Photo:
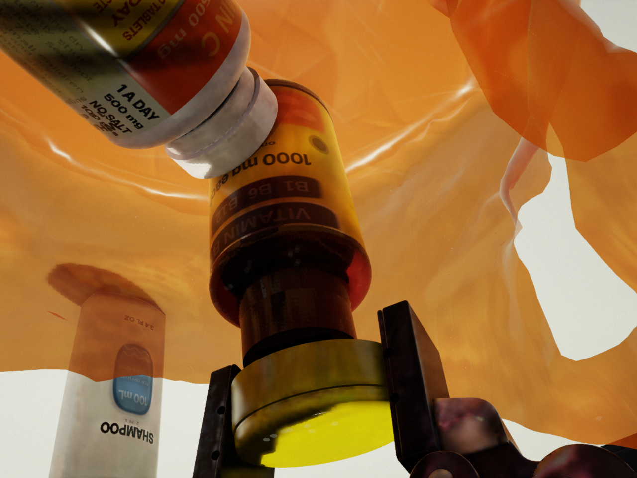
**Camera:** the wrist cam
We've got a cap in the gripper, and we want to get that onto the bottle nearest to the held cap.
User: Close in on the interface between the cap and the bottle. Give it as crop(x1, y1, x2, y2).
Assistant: crop(180, 108, 550, 478)
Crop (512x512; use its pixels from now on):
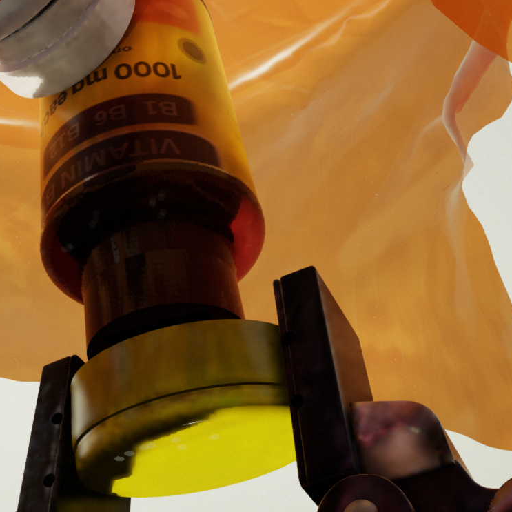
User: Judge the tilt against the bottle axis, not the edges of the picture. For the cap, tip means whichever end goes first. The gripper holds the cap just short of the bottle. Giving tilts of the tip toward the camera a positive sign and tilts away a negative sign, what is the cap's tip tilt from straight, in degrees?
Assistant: +4.8°
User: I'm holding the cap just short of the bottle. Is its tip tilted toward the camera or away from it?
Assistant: Toward the camera.
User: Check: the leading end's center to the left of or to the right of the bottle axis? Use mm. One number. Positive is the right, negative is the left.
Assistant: 3.0
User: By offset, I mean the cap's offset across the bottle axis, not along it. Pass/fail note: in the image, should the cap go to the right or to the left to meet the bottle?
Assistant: To the left
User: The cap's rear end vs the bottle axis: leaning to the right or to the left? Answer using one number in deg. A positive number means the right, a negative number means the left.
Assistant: 1.9
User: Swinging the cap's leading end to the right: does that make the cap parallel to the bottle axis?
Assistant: yes
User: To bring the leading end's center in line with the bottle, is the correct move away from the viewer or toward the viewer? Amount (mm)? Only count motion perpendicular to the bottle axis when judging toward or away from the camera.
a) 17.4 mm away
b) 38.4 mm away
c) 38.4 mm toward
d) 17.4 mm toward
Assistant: a
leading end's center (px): (188, 373)
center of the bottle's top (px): (168, 347)
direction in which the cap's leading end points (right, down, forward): [-0.17, -0.79, 0.58]
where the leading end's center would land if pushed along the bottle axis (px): (177, 299)
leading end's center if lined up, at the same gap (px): (177, 418)
